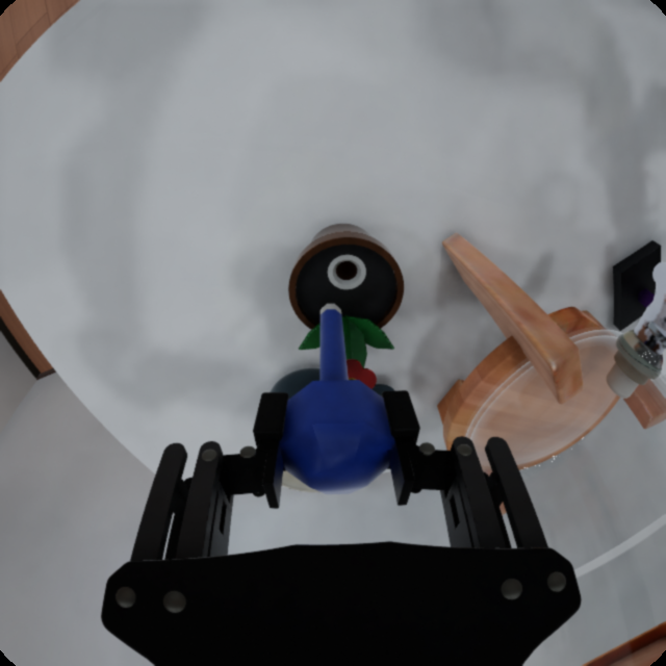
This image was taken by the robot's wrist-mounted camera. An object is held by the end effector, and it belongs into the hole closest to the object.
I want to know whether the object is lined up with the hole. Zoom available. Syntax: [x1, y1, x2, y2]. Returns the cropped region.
[250, 240, 400, 390]
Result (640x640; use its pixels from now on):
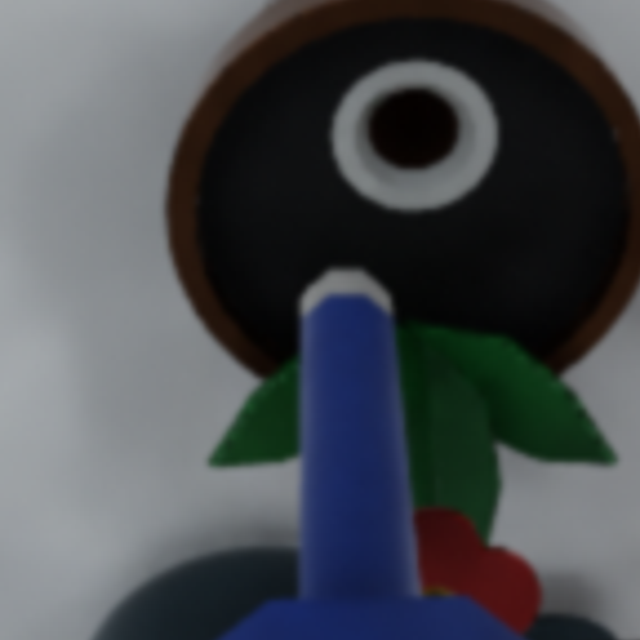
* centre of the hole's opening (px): x=415, y=137
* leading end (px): x=345, y=301
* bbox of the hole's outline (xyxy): [358, 85, 470, 187]
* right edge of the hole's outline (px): x=471, y=133
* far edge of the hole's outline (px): x=417, y=187
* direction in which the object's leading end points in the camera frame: [-0.03, -0.57, 0.82]
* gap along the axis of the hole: 33.3 mm
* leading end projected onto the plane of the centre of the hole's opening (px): x=343, y=172
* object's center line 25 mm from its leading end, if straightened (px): x=347, y=434

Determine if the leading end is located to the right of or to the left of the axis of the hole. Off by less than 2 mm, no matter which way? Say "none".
left

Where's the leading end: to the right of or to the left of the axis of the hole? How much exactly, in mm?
9.9 mm left

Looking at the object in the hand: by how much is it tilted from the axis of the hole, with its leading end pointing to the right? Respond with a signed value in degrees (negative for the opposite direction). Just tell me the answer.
-1

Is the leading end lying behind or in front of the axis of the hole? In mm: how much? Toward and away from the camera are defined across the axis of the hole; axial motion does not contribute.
4.4 mm behind
